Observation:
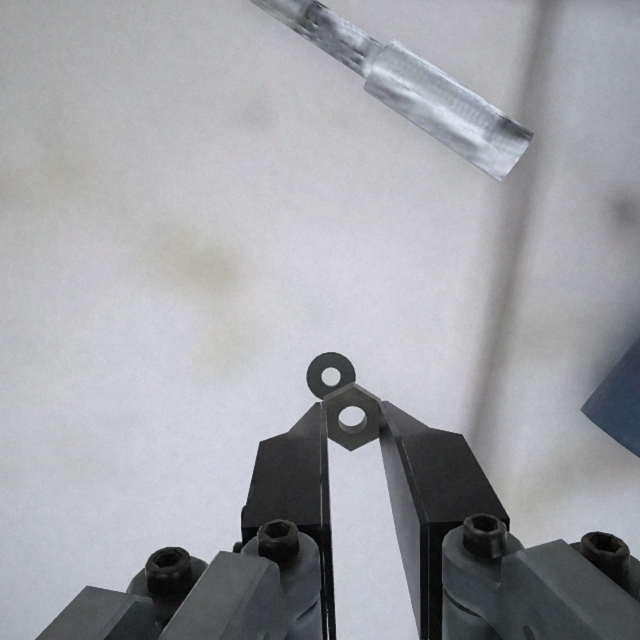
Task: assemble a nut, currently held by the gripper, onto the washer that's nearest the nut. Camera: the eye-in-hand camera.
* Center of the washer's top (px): (330, 377)
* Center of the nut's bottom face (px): (351, 412)
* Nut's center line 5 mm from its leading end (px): (352, 418)
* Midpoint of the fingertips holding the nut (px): (351, 410)
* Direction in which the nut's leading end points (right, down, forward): [0.00, -0.15, 0.99]
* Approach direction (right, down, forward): [0.02, 0.02, 1.00]
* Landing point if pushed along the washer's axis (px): (350, 408)
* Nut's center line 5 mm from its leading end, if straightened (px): (351, 415)
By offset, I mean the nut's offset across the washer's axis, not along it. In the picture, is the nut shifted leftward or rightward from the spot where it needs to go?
It's shifted rightward.
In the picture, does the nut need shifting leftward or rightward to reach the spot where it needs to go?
It needs shifting leftward.
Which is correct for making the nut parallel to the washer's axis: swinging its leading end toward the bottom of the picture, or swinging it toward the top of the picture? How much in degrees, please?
Down, 9.7°
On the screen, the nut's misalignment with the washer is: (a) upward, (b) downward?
(b) downward
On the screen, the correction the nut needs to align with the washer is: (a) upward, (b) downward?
(a) upward
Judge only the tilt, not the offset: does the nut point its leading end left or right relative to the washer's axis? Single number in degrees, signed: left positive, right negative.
1.4
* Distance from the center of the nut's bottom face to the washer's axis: 9.7 mm
